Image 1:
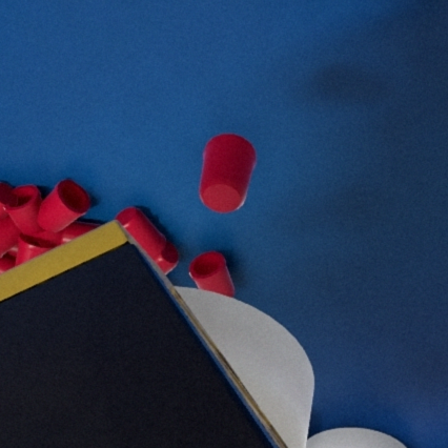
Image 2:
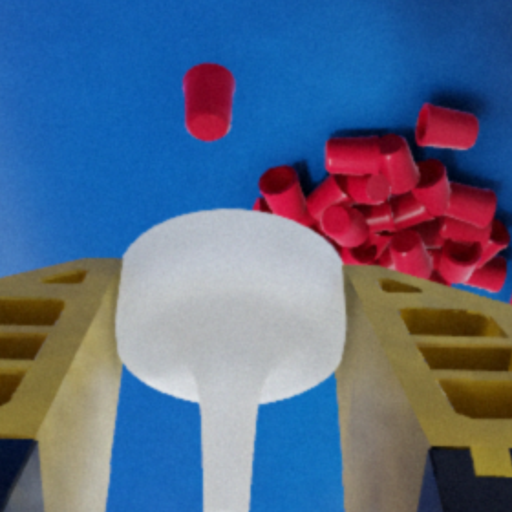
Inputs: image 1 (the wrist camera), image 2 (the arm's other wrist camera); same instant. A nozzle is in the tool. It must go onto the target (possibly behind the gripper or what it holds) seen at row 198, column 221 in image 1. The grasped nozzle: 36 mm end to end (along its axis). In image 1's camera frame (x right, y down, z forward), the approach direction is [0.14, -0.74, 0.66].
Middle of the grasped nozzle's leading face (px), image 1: (193, 368)
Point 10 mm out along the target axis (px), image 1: (212, 244)
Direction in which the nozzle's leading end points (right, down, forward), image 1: [0.19, -0.74, 0.65]
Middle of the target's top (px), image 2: (208, 127)
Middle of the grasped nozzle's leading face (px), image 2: (232, 281)
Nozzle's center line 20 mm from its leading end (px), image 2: (229, 405)
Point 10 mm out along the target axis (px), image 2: (206, 173)
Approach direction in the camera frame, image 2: [-0.02, -0.75, 0.66]
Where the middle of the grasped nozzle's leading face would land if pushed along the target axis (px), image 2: (233, 137)
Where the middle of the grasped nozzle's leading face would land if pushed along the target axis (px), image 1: (222, 220)
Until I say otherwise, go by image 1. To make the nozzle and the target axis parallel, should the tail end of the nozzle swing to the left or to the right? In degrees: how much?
3 deg right
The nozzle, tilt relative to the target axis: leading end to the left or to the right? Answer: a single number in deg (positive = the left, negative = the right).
-3
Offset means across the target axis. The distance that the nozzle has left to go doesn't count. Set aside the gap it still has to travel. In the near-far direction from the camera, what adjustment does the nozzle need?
Move it nearer the camera.
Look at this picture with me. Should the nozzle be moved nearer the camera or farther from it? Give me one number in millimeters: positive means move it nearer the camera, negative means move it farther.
+4.4 mm
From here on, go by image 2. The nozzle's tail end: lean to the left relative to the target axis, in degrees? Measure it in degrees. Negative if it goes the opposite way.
1
